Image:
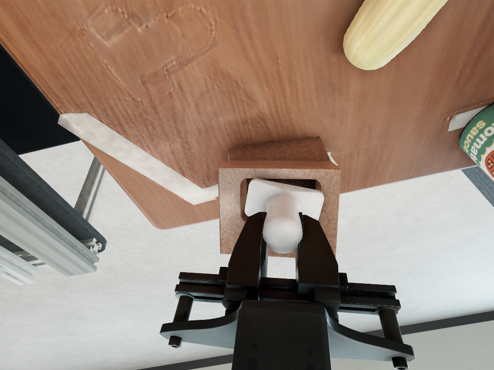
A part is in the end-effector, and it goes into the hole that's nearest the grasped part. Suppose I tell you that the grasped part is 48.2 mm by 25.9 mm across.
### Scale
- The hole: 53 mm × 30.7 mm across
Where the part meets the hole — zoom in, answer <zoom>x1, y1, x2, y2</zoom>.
<zoom>180, 120, 330, 270</zoom>
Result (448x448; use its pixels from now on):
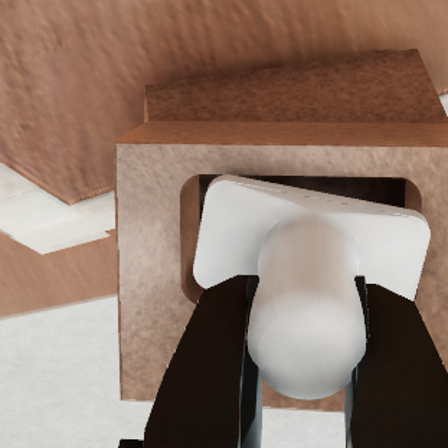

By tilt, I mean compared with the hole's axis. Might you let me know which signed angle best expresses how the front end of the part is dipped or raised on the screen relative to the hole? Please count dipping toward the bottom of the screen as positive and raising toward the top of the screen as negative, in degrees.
-5.1°

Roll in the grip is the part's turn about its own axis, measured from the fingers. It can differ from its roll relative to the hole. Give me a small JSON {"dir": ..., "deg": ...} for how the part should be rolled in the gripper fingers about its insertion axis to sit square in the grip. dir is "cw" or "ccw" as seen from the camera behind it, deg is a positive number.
{"dir": "ccw", "deg": 9.9}

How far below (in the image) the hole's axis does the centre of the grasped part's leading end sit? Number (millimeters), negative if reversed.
0.1

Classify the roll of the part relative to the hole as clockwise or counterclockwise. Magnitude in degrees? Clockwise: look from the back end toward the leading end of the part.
10.3° clockwise
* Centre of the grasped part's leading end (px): (308, 246)
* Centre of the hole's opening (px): (297, 243)
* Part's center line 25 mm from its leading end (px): (307, 290)
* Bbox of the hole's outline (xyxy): [179, 173, 422, 313]

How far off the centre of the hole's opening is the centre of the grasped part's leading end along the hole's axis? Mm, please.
Can't tell exactly from nearly end-on: probably 0 to 8 mm. A side view would help.
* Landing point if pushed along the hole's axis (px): (308, 244)
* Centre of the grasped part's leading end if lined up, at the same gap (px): (297, 245)
